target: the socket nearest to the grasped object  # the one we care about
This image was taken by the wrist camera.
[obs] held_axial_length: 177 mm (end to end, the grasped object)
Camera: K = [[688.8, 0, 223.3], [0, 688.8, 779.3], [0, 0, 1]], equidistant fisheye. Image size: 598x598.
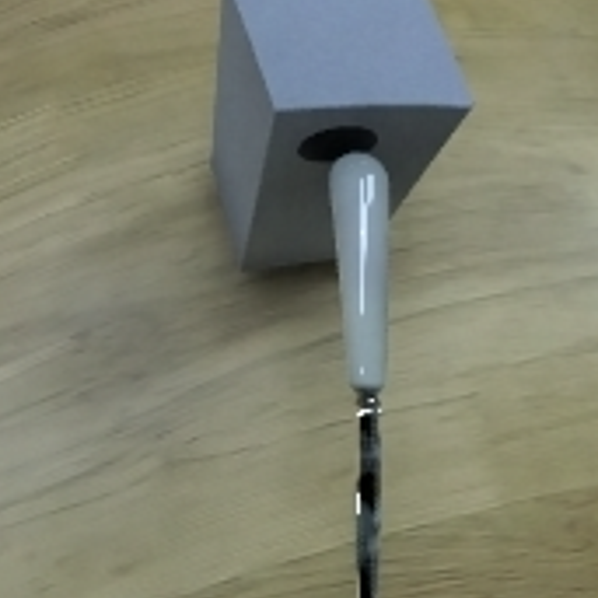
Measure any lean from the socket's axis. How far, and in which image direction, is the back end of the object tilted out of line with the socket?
11° to the left
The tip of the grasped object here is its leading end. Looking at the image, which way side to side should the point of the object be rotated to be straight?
Left
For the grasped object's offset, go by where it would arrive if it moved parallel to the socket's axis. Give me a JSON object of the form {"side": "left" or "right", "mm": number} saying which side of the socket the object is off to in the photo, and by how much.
{"side": "right", "mm": 3.6}
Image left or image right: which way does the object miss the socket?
Image right
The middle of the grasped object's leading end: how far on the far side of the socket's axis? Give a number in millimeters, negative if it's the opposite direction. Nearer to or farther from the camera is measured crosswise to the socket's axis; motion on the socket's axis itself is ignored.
2.7
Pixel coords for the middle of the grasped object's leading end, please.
[357, 154]
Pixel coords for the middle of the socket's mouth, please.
[337, 145]
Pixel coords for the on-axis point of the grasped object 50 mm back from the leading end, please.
[366, 342]
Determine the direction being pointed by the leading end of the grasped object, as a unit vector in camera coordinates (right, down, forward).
[-0.02, -0.92, -0.40]
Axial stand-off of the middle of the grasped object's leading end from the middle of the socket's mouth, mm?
2.5 mm
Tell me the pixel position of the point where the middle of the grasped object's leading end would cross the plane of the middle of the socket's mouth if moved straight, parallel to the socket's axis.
[354, 146]
